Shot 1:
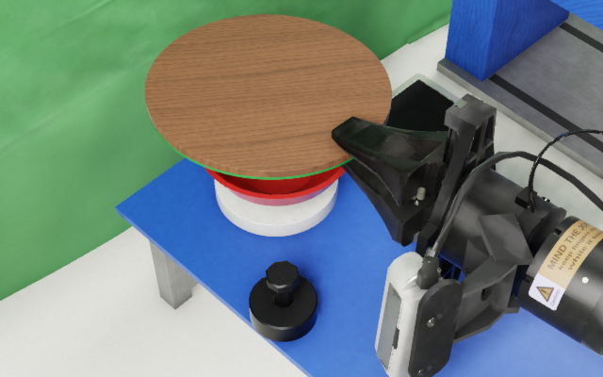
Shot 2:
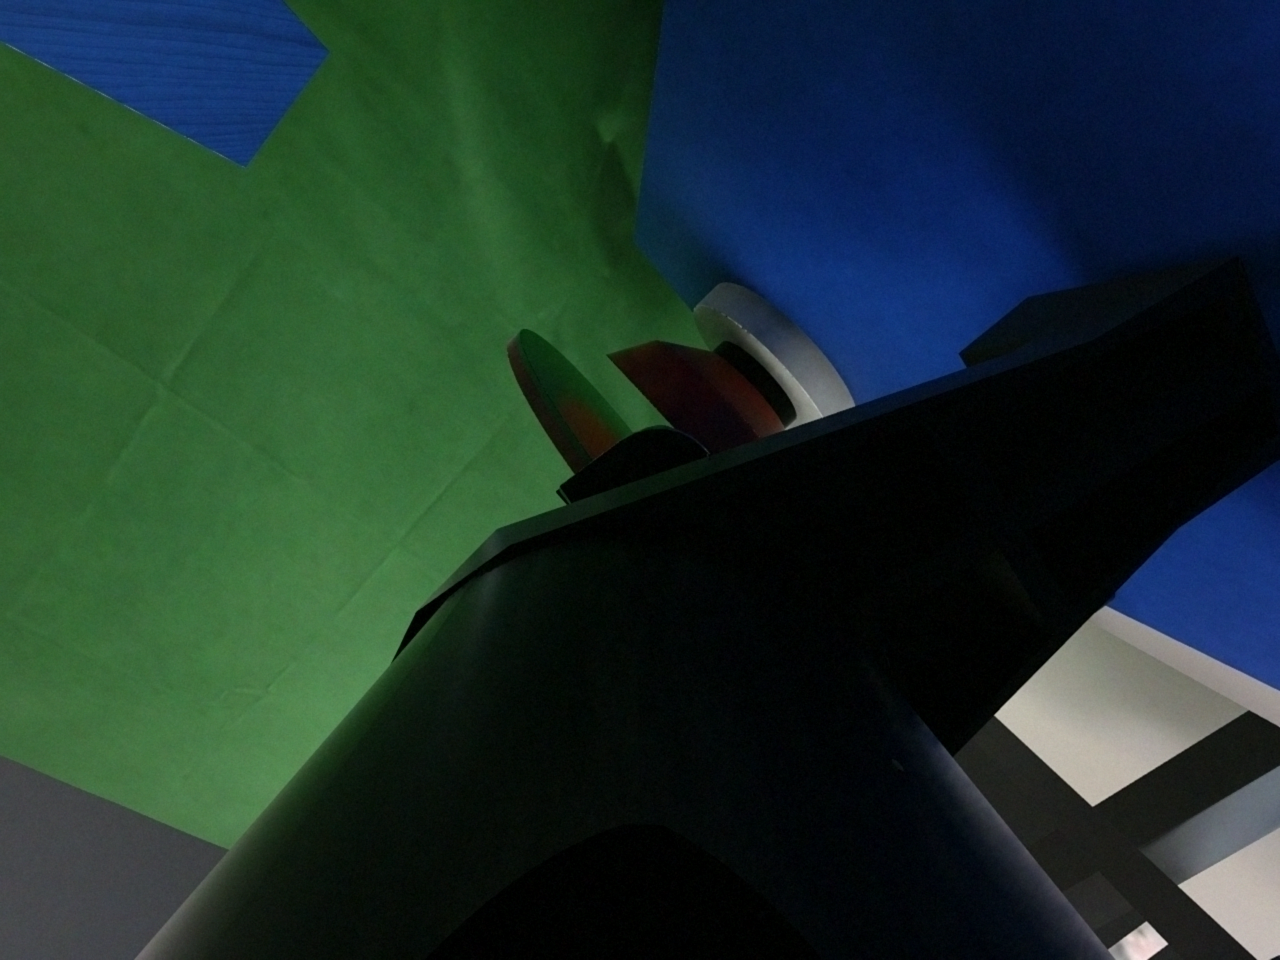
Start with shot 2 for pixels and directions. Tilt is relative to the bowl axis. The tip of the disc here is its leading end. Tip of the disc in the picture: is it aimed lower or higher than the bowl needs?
lower
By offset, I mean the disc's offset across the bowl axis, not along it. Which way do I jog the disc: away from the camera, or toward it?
toward
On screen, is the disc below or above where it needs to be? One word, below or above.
above
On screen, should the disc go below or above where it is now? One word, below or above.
below
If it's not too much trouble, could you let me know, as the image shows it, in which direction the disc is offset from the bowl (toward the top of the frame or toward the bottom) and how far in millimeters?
Toward the top of the frame, 9.6 mm
